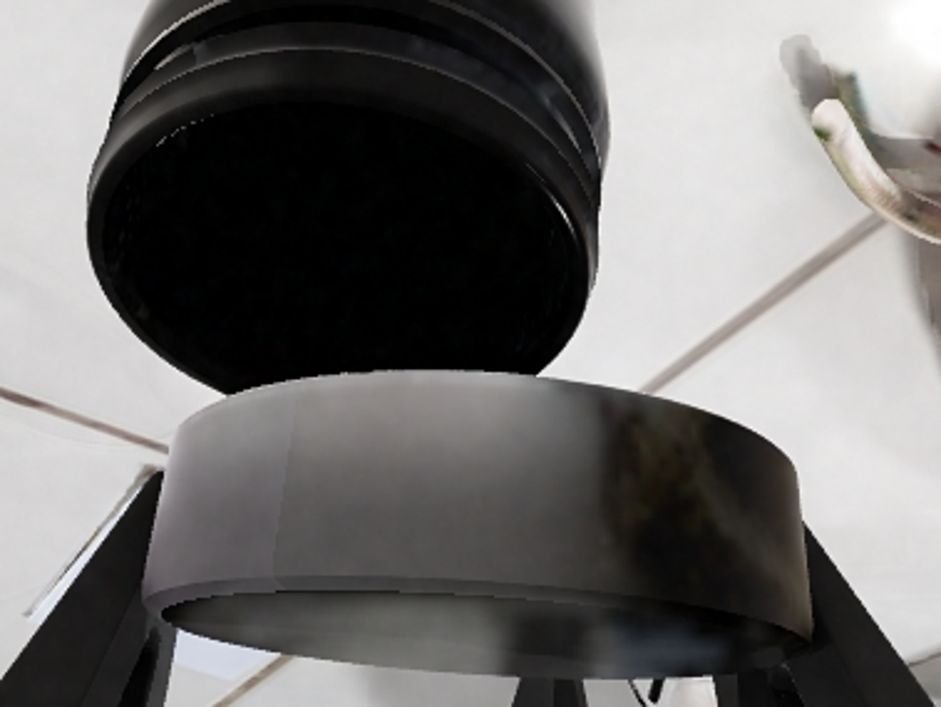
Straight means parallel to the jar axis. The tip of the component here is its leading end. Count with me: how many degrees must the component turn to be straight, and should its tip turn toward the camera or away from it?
16 degrees, away from the camera.
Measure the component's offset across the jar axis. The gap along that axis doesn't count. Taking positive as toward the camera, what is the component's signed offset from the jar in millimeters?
-7.5 mm
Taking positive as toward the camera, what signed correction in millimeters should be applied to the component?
+7.5 mm
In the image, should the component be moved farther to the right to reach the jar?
No
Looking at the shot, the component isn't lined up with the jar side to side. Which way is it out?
Right
